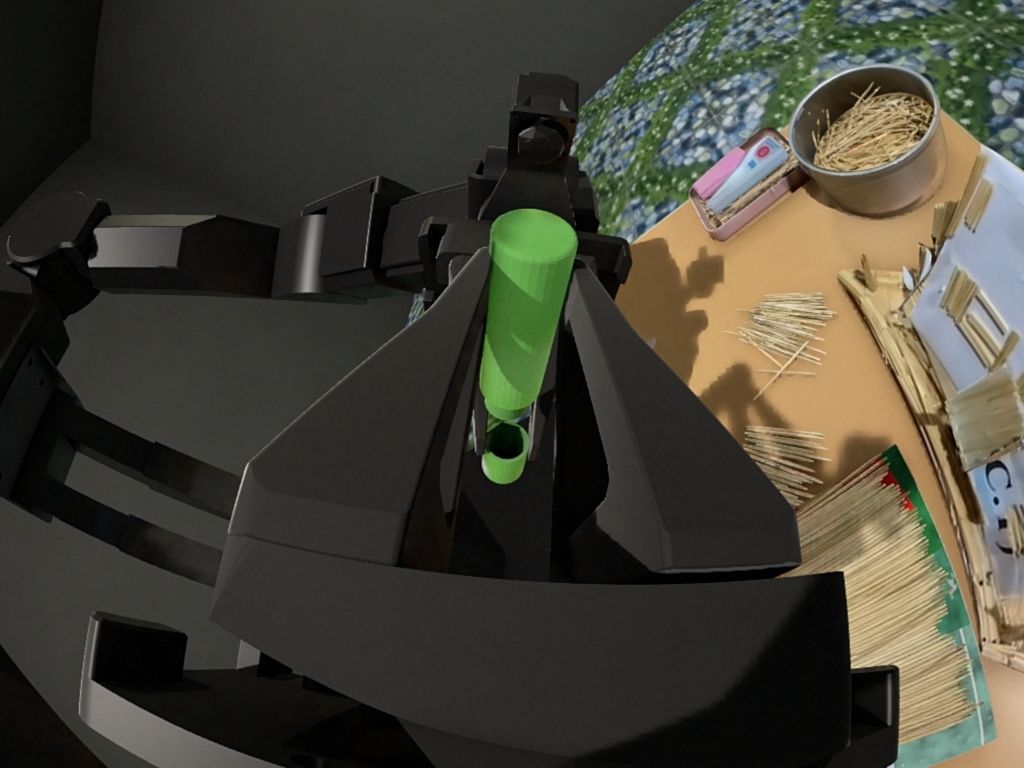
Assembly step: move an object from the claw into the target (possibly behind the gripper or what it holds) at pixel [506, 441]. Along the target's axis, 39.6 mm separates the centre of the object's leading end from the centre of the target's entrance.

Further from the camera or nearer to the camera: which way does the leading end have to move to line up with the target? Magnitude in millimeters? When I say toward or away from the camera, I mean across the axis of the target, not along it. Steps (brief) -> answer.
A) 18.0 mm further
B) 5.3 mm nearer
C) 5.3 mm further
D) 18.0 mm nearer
Leading end at [507, 401], target at [506, 441]
Gap along the axis ≈ 39.6 mm
Pushed straight in, it lands at [499, 452]
Its miss has a component of 11.6 px nearer to the camera
Scale that way ≈ 2.19 px/mm
Offset = 11.6 / 2.19 = 5.3 mm
So: C
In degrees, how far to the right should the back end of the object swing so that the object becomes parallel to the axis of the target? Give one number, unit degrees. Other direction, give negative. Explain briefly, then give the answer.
Leading end at [507, 401]
50 mm back along its center line: [525, 292]
If it were straight, that would be at [522, 292]
The difference has a component of 2.1 px to the right
At about 4.14 px/mm, that's 2.1 / 4.14 = 0.5 mm
Its back end leans asin(0.5 / 50) = 1° that way, so its leading end points to the left
So: -1
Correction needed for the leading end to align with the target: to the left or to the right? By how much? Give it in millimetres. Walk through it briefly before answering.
Leading end at [507, 401], target at [506, 441]
Gap along the axis ≈ 39.6 mm
Pushed straight in, it lands at [499, 452]
Its miss has a component of 5.2 px to the left
Scale that way ≈ 2.45 px/mm
Offset = 5.2 / 2.45 = 2.1 mm
So: right, 2.1 mm
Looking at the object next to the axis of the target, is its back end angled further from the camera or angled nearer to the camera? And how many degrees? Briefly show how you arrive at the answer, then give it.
Leading end at [507, 401]
50 mm back along its center line: [525, 292]
If it were straight, that would be at [522, 292]
The difference has a component of 0.5 px further from the camera
At about 2.85 px/mm, that's 0.5 / 2.85 = 0.2 mm
Its back end leans asin(0.2 / 50) = 0° that way
So: 0°
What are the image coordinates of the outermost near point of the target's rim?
[503, 459]
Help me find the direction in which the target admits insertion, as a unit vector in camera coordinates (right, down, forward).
[-0.08, 0.56, 0.83]
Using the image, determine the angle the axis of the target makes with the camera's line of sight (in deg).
27°
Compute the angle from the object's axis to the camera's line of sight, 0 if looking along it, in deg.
32°
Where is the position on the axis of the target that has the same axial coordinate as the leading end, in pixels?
[515, 388]
